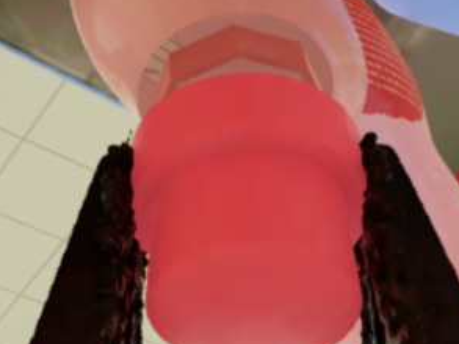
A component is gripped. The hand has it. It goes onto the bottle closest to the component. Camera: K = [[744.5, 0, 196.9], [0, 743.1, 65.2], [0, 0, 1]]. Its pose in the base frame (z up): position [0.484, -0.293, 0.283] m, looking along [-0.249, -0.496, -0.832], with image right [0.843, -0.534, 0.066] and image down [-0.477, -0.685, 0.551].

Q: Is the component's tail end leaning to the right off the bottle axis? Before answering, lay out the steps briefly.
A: Leading end at [245, 163]
20 mm back along its center line: [251, 269]
If it were straight, that would be at [263, 262]
The difference has a component of 13.5 px to the left
At about 7.46 px/mm, that's 13.5 / 7.46 = 1.8 mm
Its tail end leans asin(1.8 / 20) = 5° that way, so its leading end points to the right
Answer: no
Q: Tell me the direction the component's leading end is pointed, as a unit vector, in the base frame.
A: [0.10, 0.02, -0.99]
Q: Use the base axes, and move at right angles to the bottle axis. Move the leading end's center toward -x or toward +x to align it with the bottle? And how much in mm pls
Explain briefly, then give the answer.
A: Move to the right ≈ 0.3 mm, along [0.92, -0.38, 0.00]
Move away from the viewer ≈ -0.1 mm, along [-0.38, -0.92, 0.00]
x: 0.3 × 0.92 + -0.1 × -0.38 = 0.3 mm
Answer: 0.3 mm +x
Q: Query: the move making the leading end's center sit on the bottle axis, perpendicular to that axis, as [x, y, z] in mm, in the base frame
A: [0.3, -0.1, 0.0]
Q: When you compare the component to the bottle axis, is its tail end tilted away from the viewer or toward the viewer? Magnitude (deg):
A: 3 degrees away
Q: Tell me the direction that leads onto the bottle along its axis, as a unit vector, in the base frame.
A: [0.00, 0.00, -1.00]
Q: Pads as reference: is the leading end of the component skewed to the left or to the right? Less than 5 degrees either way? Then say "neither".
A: neither
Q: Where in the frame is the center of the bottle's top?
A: [241, 127]
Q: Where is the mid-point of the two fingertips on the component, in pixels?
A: [245, 157]
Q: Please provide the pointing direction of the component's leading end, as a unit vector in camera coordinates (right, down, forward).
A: [0.01, -0.61, 0.79]
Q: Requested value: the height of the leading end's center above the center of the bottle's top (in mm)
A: 8.9
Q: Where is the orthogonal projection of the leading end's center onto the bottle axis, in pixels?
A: [247, 163]
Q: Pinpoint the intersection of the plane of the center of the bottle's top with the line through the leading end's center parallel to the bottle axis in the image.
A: [239, 128]
